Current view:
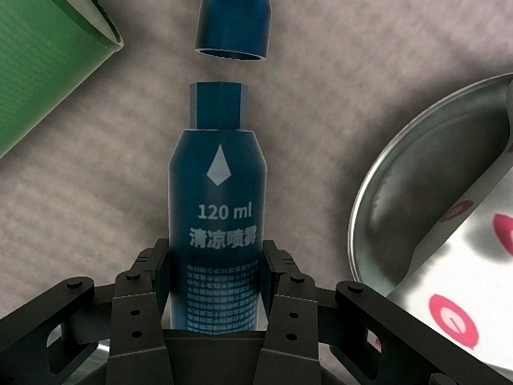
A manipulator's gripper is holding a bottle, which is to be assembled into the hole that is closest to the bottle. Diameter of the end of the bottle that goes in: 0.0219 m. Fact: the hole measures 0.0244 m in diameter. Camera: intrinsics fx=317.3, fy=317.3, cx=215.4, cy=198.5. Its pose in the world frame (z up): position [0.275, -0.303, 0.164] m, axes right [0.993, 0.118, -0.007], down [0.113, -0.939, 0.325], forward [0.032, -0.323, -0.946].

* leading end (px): [219, 85]
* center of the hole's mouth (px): [230, 55]
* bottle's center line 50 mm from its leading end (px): [216, 204]
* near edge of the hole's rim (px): [231, 51]
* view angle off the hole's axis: 84°
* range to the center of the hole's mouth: 13.9 cm
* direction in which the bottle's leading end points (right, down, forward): [0.02, -0.97, -0.24]
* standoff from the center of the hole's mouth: 11.7 mm
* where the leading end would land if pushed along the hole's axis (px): [222, 53]
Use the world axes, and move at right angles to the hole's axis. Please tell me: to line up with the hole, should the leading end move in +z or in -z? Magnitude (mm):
Hard to tell from this view: probably between 7.0 mm -z and 8.0 mm +z. I'd look again from closer, or from another side.
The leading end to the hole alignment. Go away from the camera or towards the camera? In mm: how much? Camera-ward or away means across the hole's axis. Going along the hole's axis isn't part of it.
Hard to tell from this view: probably between 5.0 mm towards and 11.0 mm away. A closer look or another angle would help.
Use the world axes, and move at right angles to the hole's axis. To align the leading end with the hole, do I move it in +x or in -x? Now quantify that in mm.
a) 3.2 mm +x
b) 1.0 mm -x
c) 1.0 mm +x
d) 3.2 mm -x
a
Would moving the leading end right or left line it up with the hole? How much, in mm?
right, 3.1 mm
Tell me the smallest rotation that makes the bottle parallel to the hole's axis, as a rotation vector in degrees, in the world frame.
[5, 0, -6]
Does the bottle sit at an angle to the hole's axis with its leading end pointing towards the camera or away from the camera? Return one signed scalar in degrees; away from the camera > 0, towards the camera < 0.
5
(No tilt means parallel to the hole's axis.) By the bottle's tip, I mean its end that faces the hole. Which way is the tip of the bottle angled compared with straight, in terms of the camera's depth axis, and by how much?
Away from the camera, 5°
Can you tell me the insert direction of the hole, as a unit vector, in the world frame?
[0.00, 1.00, 0.00]
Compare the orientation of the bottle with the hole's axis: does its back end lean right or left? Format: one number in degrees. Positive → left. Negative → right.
-6
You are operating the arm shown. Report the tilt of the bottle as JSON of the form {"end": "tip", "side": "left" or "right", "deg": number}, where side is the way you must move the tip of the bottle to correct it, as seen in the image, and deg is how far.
{"end": "tip", "side": "right", "deg": 6}
